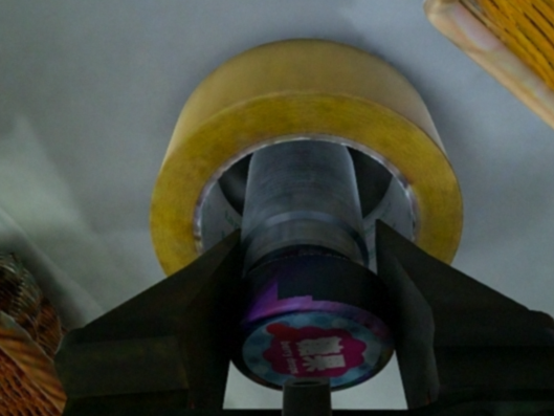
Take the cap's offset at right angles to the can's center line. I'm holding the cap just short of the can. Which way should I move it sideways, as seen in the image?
Left.
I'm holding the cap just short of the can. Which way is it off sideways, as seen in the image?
Right.
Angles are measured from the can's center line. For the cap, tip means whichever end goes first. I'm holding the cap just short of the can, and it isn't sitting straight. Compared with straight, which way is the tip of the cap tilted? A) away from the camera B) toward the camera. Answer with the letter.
B
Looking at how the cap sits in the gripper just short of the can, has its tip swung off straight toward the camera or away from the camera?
Its tip has swung 10.4° toward the camera.
